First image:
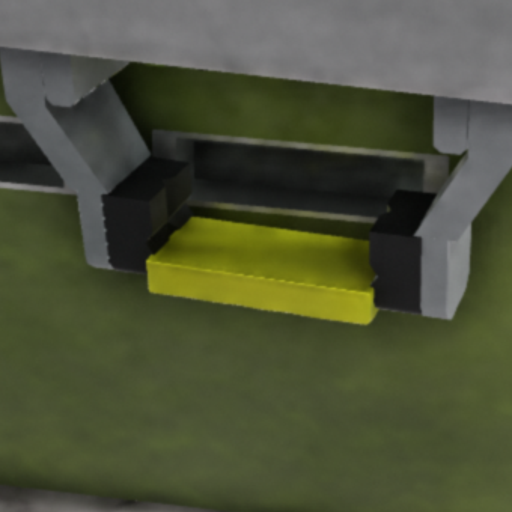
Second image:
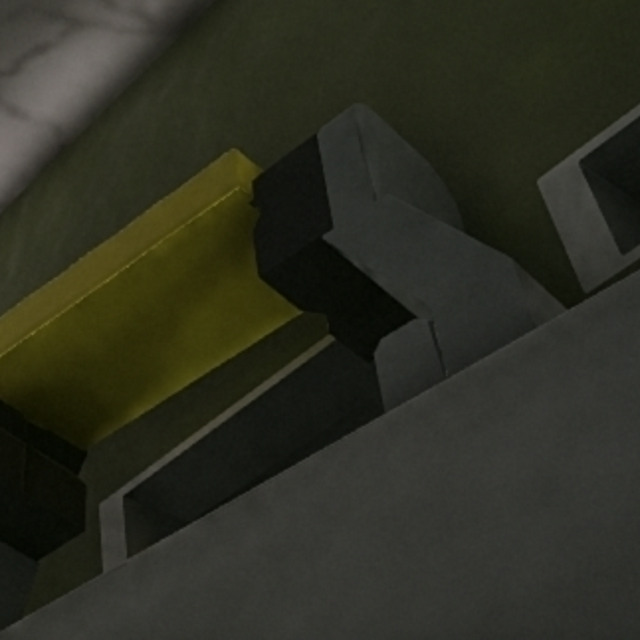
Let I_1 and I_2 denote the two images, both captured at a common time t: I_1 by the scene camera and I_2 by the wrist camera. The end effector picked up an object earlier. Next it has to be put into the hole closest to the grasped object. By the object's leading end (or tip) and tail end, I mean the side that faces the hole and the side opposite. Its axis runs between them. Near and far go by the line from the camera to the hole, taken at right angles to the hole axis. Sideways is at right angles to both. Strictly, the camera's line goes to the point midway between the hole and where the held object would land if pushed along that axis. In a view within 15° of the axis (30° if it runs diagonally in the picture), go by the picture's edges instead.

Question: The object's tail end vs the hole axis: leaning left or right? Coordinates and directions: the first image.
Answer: Left
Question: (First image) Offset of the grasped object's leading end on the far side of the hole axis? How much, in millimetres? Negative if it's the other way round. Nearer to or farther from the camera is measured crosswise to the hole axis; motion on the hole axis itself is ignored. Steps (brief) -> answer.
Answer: The first image: leading end at (292, 245), hole at (298, 179)
The second image: leading end at (206, 351), hole at (259, 446)
Let g be the gap along the axis, d the offset away from the first image's camera, and s the offset to the right in the first image
s ≈ 5.7 mm
In the first image it looks 11.3 mm out along the axis: 0.41 g + 0.91 d - 0.03 s = 11.3
In the second image it looks 10.0 mm out along the axis: 0.78 g + 0.18 d + 0.6 s = 10.0
Solving: g = 6.2 mm, d = 9.8 mm
So: 9.8
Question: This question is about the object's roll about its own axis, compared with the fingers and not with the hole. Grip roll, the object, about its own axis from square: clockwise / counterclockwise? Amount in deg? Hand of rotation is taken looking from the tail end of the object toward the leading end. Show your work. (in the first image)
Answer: Across its leading end, its midline runs from (189, 231) to (399, 260)
Square in the fingers, that would run from (189, 231) to (399, 260)
So it's rolled about 0°
So: 0°
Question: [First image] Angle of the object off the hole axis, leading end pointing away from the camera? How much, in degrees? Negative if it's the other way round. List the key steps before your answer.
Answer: Leading end at (292, 245)
10 mm back along its center line: (274, 269)
If it were straight, that would be at (280, 266)
The difference has a component of 6.0 px away from the camera
At about 4.75 px/mm, that's 6.0 / 4.75 = 1.3 mm
Its tail end leans asin(1.3 / 10) = 7° that way, so its leading end points toward the camera
So: -7
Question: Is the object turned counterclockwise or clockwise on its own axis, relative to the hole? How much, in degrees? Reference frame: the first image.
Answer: Counterclockwise, 1°
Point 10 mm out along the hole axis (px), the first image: (286, 197)
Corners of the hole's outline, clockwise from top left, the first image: (175, 137), (424, 159), (421, 221), (177, 198)
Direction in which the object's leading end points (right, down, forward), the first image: [0.25, -0.43, 0.87]
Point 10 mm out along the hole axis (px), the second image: (194, 417)
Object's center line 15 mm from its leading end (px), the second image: (118, 288)
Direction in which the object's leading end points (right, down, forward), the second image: [0.70, 0.54, 0.46]
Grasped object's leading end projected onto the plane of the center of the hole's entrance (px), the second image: (244, 368)
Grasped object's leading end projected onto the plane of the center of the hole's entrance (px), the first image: (299, 233)
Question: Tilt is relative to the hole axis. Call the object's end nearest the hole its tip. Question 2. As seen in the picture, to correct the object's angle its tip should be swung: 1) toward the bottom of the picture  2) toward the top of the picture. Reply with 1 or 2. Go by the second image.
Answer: 2
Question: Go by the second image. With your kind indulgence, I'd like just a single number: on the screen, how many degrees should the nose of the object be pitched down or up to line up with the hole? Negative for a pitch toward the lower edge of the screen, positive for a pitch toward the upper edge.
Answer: +8°
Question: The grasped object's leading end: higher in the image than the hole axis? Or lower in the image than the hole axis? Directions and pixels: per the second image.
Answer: Higher
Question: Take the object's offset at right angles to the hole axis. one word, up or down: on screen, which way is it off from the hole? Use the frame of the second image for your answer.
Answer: up
